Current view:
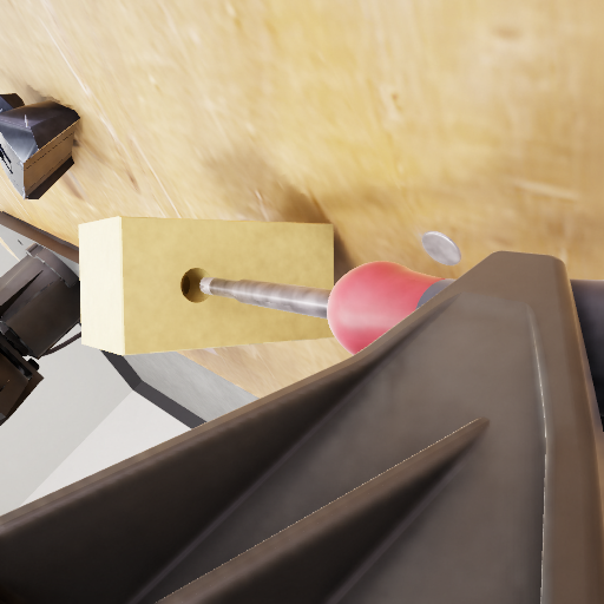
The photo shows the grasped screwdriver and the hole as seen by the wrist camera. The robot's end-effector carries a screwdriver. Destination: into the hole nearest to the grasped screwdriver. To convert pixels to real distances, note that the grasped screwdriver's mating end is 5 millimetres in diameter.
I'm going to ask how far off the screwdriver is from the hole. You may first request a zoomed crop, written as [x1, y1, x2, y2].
[110, 210, 240, 340]
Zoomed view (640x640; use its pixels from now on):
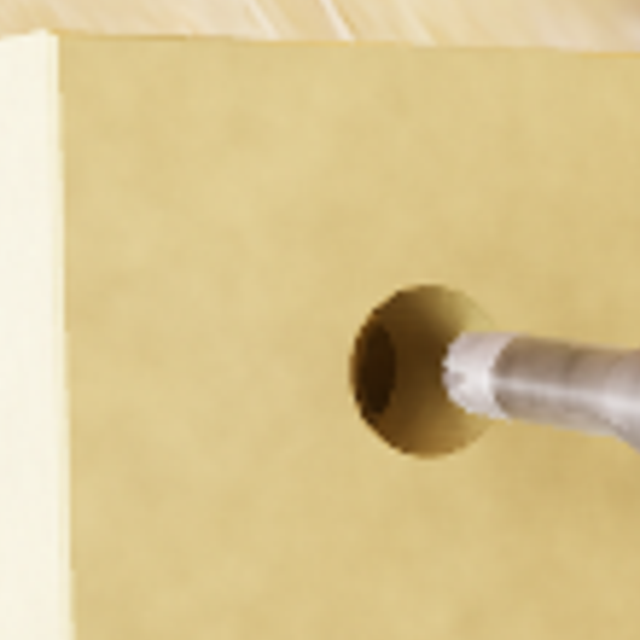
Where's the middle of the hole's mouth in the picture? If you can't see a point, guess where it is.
x=430, y=371
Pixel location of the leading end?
x=452, y=366
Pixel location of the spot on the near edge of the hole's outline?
x=349, y=369
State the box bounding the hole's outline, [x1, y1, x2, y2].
[349, 284, 507, 457]
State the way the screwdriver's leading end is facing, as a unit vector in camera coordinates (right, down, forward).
[-0.53, -0.08, 0.85]
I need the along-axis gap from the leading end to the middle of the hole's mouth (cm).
0.88 cm
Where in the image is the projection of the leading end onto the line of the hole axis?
x=494, y=373
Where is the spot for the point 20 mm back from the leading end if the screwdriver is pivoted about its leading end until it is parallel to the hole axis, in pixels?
x=615, y=370
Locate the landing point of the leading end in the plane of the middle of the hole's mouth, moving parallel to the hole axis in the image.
x=389, y=364
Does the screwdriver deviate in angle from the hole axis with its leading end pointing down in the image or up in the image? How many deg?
up, 3 deg
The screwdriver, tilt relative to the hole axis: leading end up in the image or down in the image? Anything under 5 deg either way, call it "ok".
ok
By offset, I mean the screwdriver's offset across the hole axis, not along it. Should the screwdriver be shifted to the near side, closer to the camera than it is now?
No
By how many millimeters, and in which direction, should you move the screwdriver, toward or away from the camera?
2.7 mm away from the camera
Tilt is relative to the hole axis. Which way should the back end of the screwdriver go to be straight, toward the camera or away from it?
Away from the camera, by 3°.
